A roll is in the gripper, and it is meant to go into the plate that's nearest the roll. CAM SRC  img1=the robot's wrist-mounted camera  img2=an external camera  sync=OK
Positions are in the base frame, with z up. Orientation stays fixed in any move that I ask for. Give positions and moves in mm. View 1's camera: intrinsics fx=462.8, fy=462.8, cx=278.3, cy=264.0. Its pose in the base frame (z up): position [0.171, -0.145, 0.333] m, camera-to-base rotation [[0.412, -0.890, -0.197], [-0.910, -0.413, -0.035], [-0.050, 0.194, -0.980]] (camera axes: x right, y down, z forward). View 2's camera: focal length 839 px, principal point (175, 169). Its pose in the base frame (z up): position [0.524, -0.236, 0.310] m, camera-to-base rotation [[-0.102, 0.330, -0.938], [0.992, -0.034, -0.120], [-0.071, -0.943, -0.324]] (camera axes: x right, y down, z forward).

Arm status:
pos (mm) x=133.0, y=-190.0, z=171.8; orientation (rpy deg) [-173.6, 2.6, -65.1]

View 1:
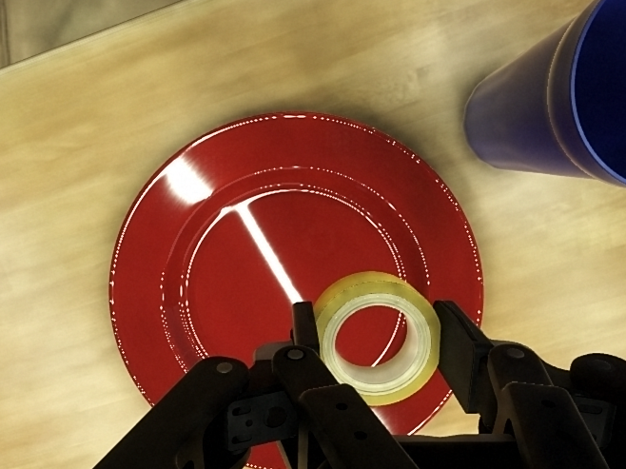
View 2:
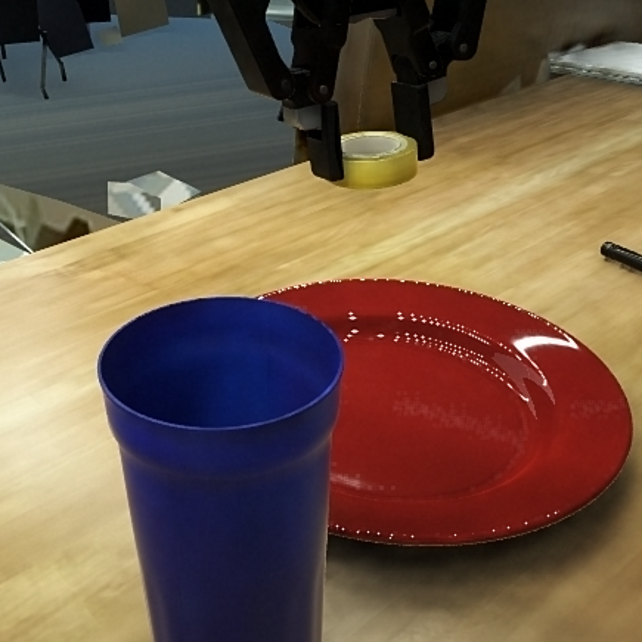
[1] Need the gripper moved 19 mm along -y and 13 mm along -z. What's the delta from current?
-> x=0.0, y=-19.0, z=-13.0
